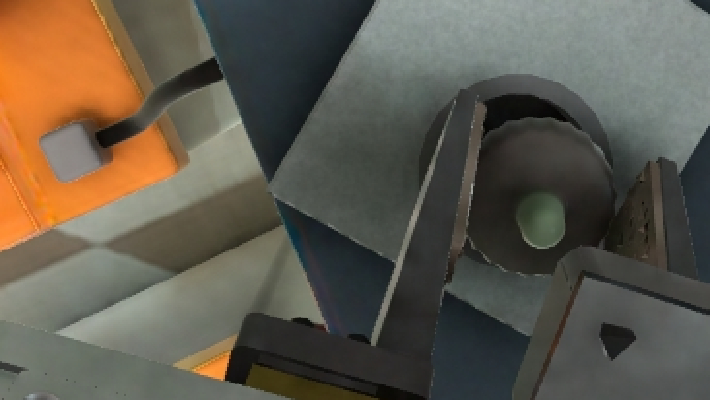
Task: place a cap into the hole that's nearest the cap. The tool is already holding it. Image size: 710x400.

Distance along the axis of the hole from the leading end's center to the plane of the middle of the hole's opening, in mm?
Can't tell exactly from nearly end-on: roughly 0 to 14 mm. A look from the side would help.
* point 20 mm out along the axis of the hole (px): (531, 185)

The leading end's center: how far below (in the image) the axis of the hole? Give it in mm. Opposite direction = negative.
+3.6

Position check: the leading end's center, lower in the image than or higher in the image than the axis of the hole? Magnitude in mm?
lower, 3.6 mm
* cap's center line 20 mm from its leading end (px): (542, 223)

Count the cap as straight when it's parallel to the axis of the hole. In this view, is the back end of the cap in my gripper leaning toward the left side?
Yes
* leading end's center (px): (535, 191)
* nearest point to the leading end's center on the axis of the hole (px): (520, 175)
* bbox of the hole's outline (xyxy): [438, 94, 594, 250]

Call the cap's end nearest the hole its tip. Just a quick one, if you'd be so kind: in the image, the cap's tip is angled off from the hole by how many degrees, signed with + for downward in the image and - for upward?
-11°

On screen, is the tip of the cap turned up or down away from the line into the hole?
up
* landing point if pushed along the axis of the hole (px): (531, 187)
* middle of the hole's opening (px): (517, 173)
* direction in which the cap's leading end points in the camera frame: [-0.05, -0.34, 0.94]
